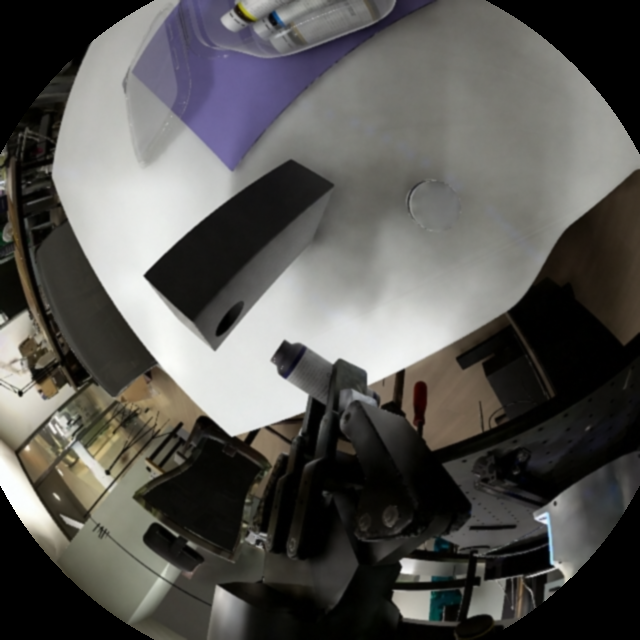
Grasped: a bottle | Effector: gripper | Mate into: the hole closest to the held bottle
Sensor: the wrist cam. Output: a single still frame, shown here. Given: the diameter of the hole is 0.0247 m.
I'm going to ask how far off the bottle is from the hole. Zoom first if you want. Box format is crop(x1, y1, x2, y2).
crop(170, 270, 330, 430)
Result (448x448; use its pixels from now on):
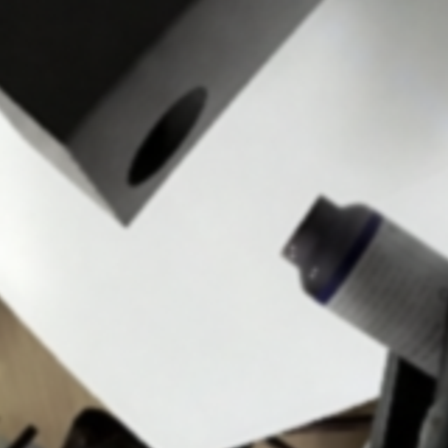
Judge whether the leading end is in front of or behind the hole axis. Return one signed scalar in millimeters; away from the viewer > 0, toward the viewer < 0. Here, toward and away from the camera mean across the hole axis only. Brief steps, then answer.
Leading end at (299, 224), hole at (168, 137)
Gap along the axis ≈ 30.8 mm
Pushed straight in, it lands at (188, 138)
Its miss has a component of 16.4 px away from the viewer
Scale that way ≈ 1.21 px/mm
Offset = 16.4 / 1.21 = 13.6 mm
=> 13.6
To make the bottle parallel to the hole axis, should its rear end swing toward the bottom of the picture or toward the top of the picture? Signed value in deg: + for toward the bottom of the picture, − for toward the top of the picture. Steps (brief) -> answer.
Leading end at (299, 224)
30 mm back along its center line: (415, 301)
If it were straight, that would be at (412, 307)
The difference has a component of 6.1 px toward the top of the picture
At about 4.61 px/mm, that's 6.1 / 4.61 = 1.3 mm
Its rear end leans asin(1.3 / 30) = 2° that way, so its leading end points toward the bottom of the picture
=> 2
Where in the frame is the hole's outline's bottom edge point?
(130, 186)
